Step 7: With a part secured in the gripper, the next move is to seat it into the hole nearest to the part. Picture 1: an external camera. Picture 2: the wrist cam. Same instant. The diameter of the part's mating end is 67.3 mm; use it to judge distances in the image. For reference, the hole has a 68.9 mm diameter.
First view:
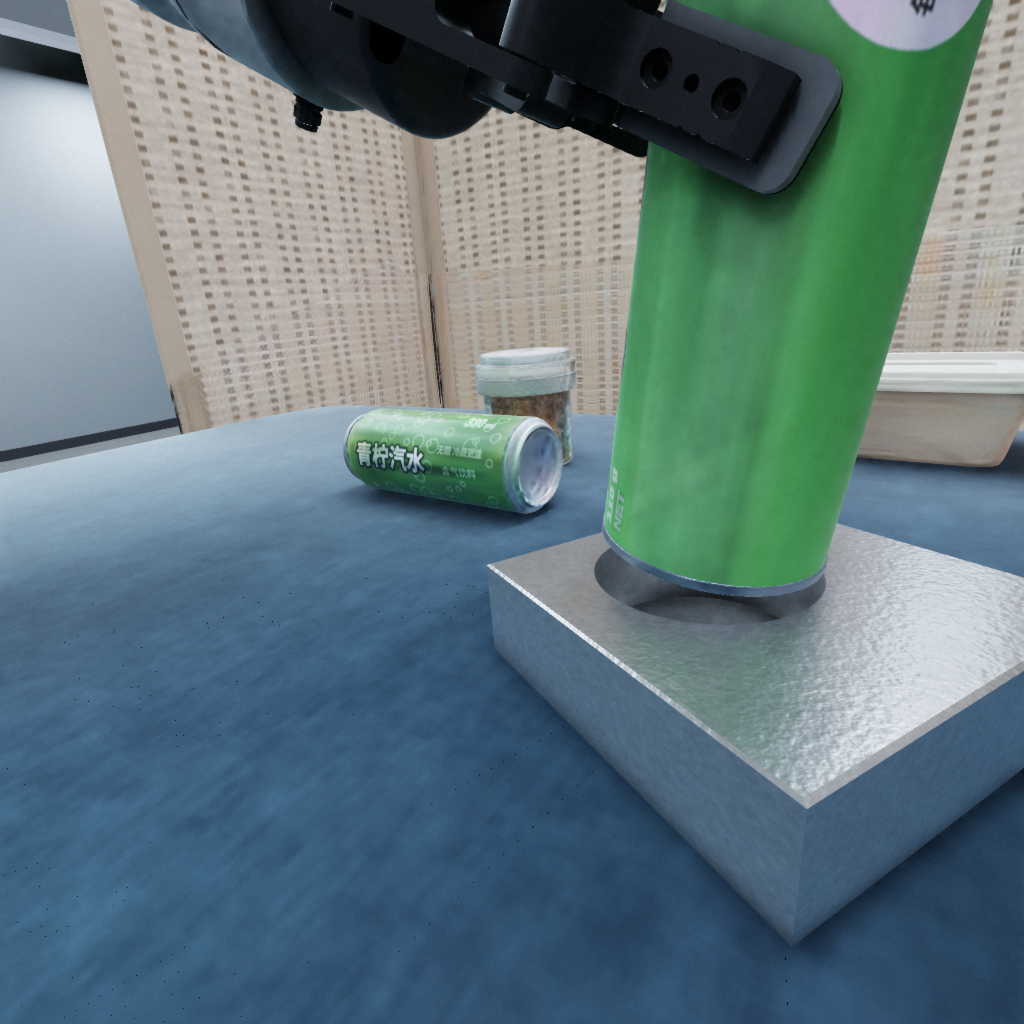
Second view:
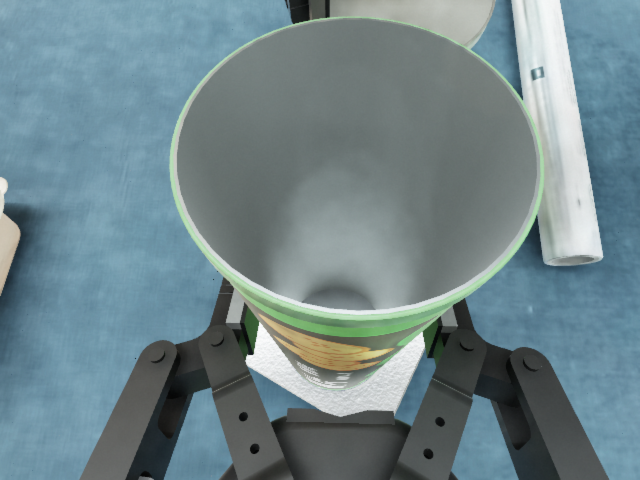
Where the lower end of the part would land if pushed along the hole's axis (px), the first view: [707, 565]
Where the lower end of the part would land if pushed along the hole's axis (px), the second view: [335, 337]
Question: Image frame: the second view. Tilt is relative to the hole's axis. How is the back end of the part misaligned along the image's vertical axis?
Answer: Tilted up
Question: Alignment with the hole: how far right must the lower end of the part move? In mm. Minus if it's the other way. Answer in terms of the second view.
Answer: +3.6
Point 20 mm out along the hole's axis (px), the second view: [340, 337]
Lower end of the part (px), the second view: [335, 337]
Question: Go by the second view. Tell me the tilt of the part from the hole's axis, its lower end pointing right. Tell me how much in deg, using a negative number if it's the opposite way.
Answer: -1.3
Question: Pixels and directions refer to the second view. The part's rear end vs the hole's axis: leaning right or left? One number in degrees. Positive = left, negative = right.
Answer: -1.3
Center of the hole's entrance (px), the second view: [340, 338]
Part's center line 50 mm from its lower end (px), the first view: [740, 380]
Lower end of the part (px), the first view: [708, 538]
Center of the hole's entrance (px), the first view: [703, 569]
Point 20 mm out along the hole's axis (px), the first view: [705, 509]
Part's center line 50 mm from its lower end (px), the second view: [336, 320]
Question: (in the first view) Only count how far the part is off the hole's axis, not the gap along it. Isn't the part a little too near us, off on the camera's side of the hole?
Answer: No
